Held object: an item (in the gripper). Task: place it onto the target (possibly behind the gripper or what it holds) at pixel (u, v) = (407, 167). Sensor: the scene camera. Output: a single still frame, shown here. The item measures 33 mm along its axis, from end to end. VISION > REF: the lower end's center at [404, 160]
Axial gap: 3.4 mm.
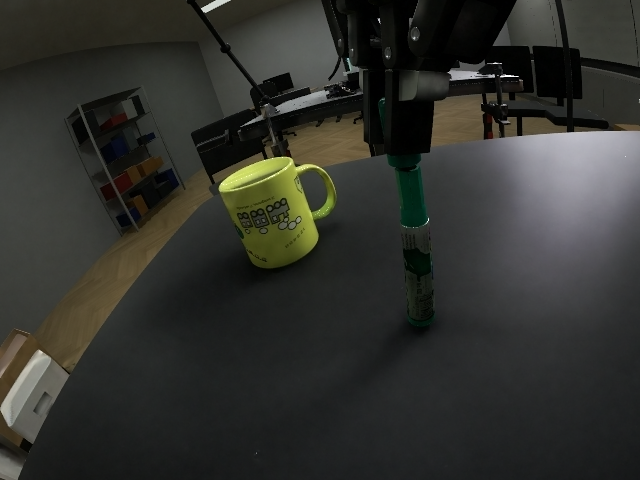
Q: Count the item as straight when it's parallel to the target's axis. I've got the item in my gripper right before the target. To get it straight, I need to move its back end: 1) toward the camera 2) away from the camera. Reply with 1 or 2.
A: 2
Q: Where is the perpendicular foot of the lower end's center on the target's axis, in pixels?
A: [406, 161]
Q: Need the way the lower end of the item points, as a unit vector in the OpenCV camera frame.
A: [0.29, 0.75, 0.59]
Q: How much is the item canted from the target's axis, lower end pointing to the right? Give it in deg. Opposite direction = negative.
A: 0
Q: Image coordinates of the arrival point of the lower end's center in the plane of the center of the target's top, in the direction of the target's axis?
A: [405, 166]
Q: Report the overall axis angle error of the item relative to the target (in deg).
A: 5°
